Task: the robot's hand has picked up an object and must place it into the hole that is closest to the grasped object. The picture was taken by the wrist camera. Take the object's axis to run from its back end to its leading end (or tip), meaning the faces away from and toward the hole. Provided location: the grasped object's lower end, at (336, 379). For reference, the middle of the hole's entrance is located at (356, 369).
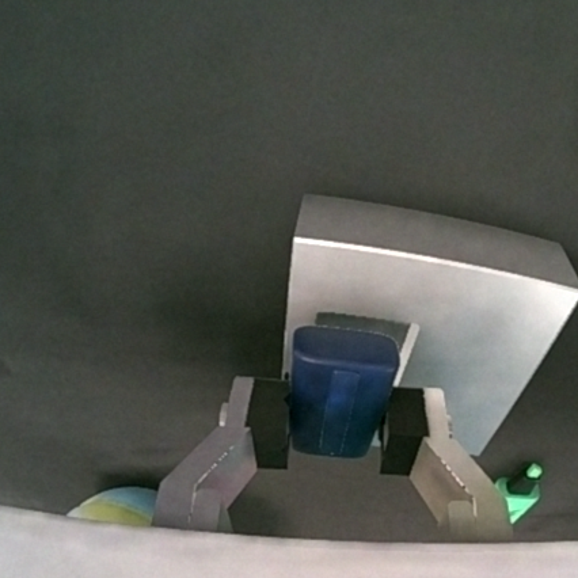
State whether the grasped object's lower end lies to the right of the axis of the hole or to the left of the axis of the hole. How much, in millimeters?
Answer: Left, 5.2 mm
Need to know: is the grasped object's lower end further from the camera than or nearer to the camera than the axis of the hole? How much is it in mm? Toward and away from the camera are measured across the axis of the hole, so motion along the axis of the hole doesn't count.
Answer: Nearer, 3.4 mm
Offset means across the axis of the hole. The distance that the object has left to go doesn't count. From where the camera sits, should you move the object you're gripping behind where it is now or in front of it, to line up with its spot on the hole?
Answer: Behind
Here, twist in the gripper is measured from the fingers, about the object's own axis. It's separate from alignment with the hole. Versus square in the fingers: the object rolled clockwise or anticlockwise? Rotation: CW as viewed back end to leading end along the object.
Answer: Clockwise
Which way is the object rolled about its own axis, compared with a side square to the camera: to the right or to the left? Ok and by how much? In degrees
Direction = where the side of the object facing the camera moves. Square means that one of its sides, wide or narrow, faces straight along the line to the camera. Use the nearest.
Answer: Right, 5°
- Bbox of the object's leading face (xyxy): [295, 321, 389, 426]
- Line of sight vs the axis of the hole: 48°
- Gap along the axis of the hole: 6.9 mm
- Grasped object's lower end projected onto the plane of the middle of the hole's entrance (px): (337, 360)
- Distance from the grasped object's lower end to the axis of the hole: 6.2 mm
